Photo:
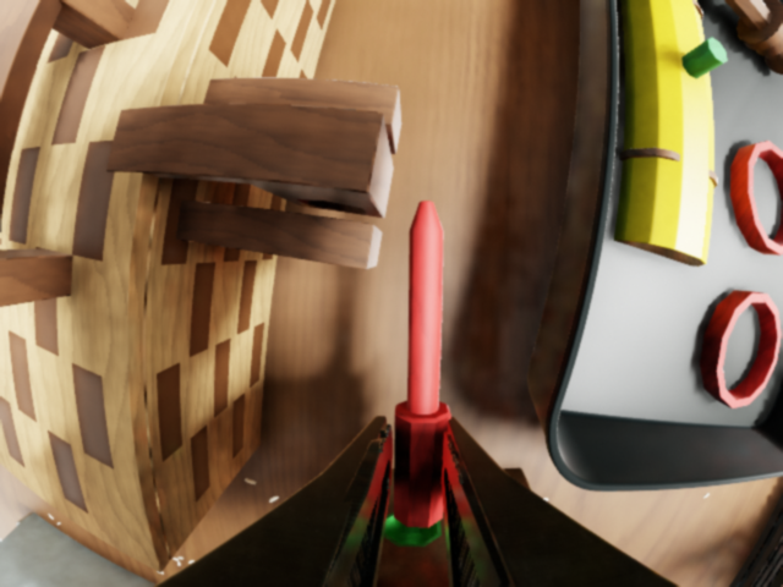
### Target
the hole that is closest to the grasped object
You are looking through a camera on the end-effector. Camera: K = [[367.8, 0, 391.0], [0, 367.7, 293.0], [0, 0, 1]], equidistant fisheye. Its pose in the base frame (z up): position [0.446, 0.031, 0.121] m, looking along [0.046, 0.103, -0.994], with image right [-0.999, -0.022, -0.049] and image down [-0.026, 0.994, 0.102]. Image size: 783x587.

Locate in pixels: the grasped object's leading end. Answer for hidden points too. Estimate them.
x=417, y=513
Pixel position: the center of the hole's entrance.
x=411, y=526
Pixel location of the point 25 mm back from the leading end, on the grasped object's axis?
x=421, y=444
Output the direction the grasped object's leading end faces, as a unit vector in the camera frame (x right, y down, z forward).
[0.00, 0.99, 0.12]
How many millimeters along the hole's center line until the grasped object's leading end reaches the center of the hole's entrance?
7.2 mm
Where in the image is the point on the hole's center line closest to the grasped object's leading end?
x=412, y=510
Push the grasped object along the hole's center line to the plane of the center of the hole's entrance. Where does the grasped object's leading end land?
x=416, y=530
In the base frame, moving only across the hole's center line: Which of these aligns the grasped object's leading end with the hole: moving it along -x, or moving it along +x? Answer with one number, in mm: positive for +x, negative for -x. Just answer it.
1.7
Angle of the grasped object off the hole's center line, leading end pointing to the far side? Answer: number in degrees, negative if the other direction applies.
1
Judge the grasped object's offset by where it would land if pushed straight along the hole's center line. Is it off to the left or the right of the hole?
right
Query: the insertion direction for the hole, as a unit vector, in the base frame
[0.00, 1.00, 0.00]
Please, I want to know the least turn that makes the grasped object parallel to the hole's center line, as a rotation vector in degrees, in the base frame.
[1, 0, -1]
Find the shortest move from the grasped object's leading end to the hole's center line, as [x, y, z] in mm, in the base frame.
[1.7, 0.0, -1.9]
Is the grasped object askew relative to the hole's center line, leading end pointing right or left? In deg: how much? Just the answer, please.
1° right
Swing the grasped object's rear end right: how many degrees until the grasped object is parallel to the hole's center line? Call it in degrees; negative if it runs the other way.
1
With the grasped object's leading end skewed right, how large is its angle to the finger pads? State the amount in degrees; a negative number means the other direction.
-1
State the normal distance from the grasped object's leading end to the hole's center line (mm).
2.5
